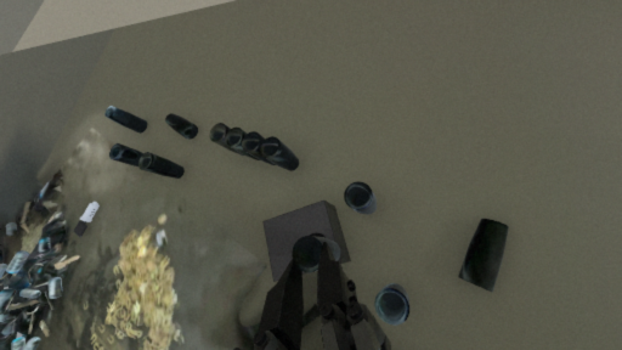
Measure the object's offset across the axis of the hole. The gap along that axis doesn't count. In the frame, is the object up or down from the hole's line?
It's down from the line in the frame.
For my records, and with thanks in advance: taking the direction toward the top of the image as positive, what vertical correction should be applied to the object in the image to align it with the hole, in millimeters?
+3.9 mm
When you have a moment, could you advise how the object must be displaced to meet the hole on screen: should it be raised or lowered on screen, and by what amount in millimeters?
Raised, 3.9 mm
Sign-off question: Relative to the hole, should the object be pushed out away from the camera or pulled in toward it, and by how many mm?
Out away from the camera, 13.2 mm
